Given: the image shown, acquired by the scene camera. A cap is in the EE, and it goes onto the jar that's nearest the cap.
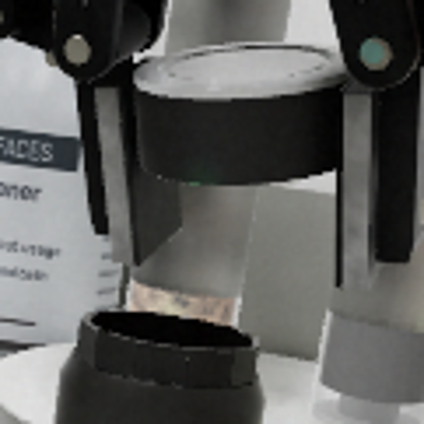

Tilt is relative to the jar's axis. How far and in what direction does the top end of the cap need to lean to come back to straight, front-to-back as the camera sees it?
14° away from the camera

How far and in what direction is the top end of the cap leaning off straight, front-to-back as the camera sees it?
14° toward the camera

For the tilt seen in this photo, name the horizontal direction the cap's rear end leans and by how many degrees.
Left, 10°

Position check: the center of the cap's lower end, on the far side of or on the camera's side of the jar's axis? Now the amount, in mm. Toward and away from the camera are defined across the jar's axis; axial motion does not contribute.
Can't tell exactly from this view: probably between 8 mm to the camera's side and 8 mm to the far side. A closer look or another angle would help.

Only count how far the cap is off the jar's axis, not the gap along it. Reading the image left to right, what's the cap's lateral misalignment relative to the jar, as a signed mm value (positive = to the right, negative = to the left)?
+10 mm

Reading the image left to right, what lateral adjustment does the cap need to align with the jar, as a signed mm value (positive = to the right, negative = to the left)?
-10 mm
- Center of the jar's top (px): [170, 329]
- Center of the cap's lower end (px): [249, 154]
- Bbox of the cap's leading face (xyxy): [140, 126, 361, 186]
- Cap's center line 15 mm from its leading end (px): [247, 72]
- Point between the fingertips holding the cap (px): [253, 268]
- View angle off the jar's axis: 80°
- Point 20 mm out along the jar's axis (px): [185, 226]
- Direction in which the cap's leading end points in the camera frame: [0.08, 0.89, 0.44]

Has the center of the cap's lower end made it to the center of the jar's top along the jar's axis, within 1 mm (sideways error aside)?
No
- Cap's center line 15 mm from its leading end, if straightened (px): [261, 71]
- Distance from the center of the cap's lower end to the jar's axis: 10 mm
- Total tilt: 18°
